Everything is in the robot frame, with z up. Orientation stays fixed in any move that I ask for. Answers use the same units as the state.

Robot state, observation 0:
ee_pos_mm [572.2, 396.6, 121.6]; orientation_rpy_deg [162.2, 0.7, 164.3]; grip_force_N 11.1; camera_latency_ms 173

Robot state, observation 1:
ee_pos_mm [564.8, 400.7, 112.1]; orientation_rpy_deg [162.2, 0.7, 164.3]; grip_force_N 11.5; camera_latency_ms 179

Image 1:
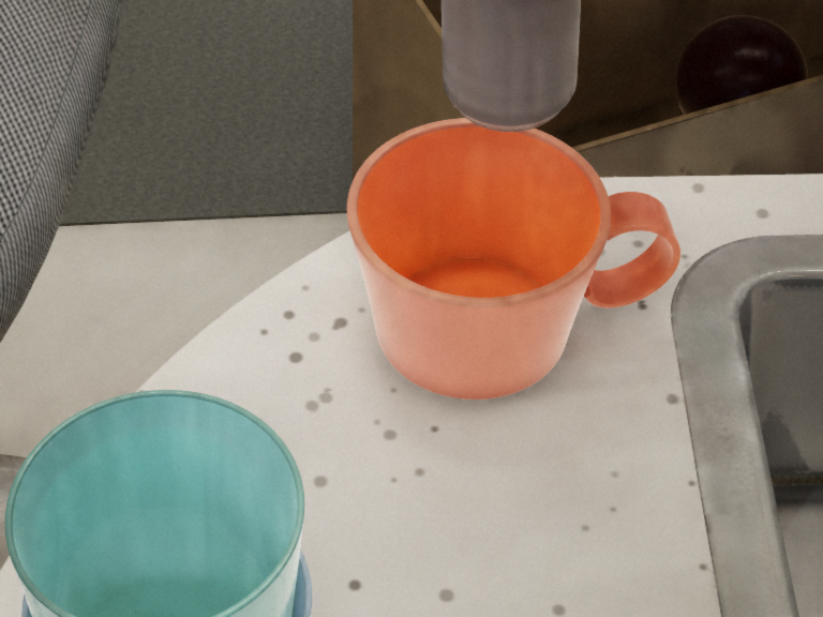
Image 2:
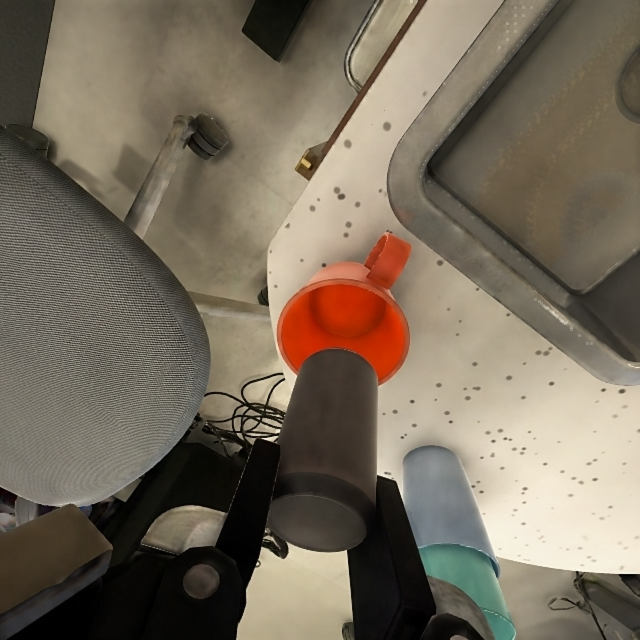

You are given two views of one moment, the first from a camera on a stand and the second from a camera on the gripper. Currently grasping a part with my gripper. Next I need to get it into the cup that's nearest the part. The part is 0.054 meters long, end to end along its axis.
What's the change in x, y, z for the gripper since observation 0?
[-7.4, 4.1, -9.5]

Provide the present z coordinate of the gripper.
112.1 mm

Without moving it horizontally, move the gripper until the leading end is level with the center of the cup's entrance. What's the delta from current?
[0.0, 0.0, -31.0]
